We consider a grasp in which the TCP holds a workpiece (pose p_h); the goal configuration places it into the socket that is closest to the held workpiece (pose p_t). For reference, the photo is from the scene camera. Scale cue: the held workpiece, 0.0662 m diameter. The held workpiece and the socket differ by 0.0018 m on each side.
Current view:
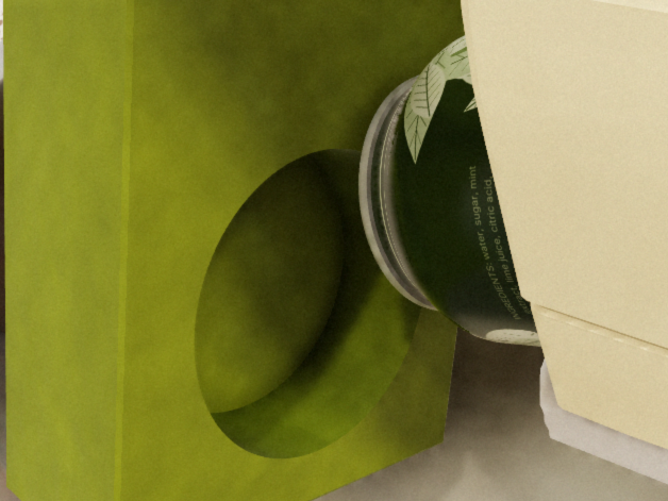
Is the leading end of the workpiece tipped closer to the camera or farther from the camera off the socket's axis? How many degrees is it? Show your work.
Leading end at (442, 192)
10 mm back along its center line: (477, 189)
If it were straight, that would be at (478, 199)
The difference has a component of 3.2 px closer to the camera
At about 2.54 px/mm, that's 3.2 / 2.54 = 1.3 mm
Its rear end leans asin(1.3 / 10) = 7° that way, so its leading end points farther from the camera
So: farther, 7 degrees

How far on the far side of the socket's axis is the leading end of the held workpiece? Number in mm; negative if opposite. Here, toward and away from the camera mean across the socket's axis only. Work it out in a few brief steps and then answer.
Leading end at (442, 192), socket at (326, 307)
Gap along the axis ≈ 8.1 mm
Pushed straight in, it lands at (415, 187)
Its miss has a component of 54.6 px farther from the camera
Scale that way ≈ 2.8 px/mm
Offset = 54.6 / 2.8 = 19.5 mm
So: 19.5
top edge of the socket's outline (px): (368, 154)
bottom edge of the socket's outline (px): (284, 458)
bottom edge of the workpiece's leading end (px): (428, 309)
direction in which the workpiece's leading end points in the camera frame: [-0.66, 0.01, 0.75]
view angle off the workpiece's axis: 49 degrees
